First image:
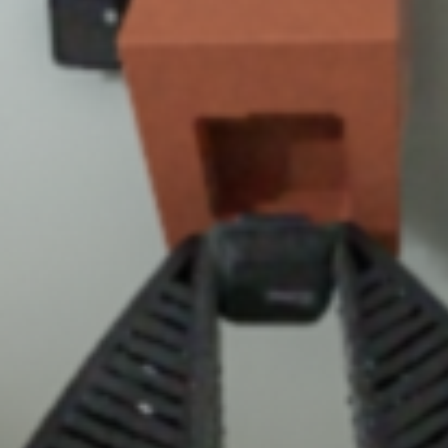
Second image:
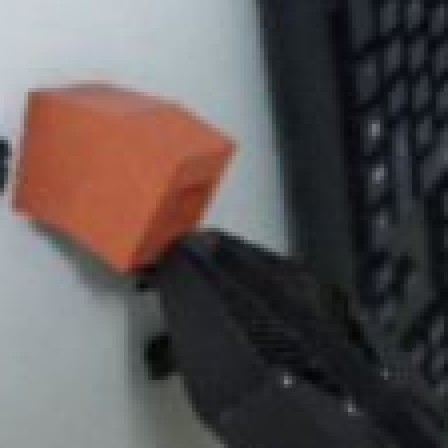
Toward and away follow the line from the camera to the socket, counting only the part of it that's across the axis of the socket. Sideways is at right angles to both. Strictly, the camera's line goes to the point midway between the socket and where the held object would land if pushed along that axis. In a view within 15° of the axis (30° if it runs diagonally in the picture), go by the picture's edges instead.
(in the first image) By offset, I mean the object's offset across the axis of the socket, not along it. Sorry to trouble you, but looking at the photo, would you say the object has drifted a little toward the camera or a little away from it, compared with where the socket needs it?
away

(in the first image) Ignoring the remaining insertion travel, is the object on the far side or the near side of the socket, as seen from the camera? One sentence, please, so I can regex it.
It is on the far side.

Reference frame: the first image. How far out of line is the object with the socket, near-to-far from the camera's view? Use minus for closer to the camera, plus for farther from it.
+10.3 mm

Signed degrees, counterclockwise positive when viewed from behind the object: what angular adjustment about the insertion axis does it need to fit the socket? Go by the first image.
+10

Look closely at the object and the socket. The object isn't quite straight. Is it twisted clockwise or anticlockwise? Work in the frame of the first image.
clockwise

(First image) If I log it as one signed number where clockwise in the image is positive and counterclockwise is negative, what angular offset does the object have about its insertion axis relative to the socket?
10°

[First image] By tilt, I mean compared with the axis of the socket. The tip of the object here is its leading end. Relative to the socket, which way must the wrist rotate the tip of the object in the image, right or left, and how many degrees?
Right, 8 degrees

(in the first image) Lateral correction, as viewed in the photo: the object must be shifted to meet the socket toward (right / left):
Left
